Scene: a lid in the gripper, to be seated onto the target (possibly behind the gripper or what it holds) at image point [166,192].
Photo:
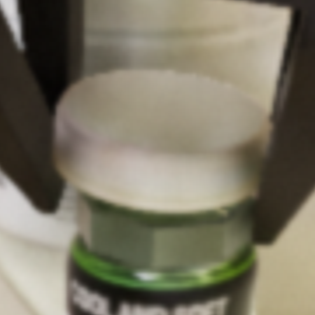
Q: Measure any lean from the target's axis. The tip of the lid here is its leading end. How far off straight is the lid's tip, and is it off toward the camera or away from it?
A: 5°, away from the camera
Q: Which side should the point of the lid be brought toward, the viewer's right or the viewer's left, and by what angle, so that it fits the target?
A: The viewer's right, 3°
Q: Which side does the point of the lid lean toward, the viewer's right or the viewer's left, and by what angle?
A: The viewer's left, 3°
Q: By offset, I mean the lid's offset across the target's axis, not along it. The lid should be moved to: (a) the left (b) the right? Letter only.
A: b
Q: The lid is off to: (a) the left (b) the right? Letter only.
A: a
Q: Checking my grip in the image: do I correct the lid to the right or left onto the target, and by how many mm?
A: Right, 1 mm
